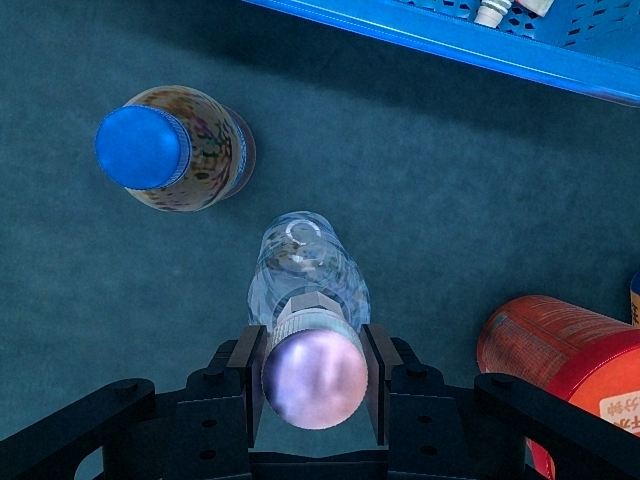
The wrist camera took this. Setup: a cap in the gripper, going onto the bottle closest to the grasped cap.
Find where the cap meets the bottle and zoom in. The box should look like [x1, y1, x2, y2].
[220, 240, 400, 420]
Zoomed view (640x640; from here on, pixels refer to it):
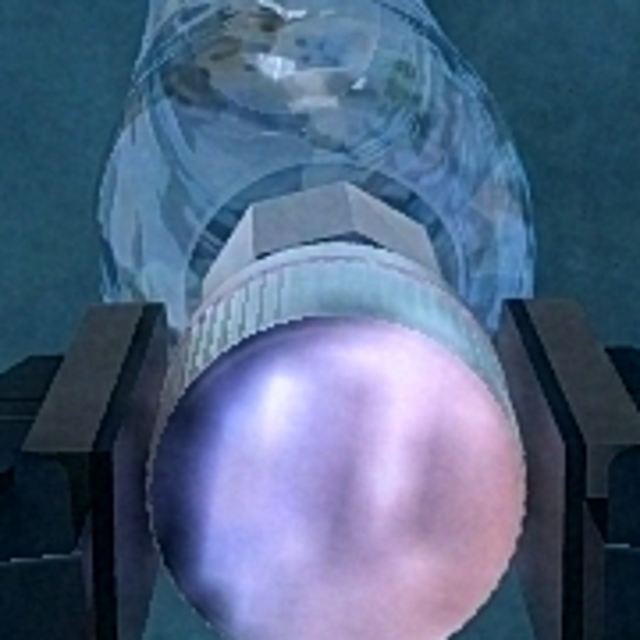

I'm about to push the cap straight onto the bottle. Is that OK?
Not yet. Swing the cap's tail end 2° right and 5° away from the camera, pivoting on its leading end. Then guide it straight on.
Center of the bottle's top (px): [333, 358]
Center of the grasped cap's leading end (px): [335, 410]
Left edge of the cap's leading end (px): [165, 433]
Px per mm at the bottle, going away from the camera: 9.4
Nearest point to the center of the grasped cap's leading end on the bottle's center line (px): [339, 401]
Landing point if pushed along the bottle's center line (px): [329, 367]
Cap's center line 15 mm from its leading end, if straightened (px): [346, 486]
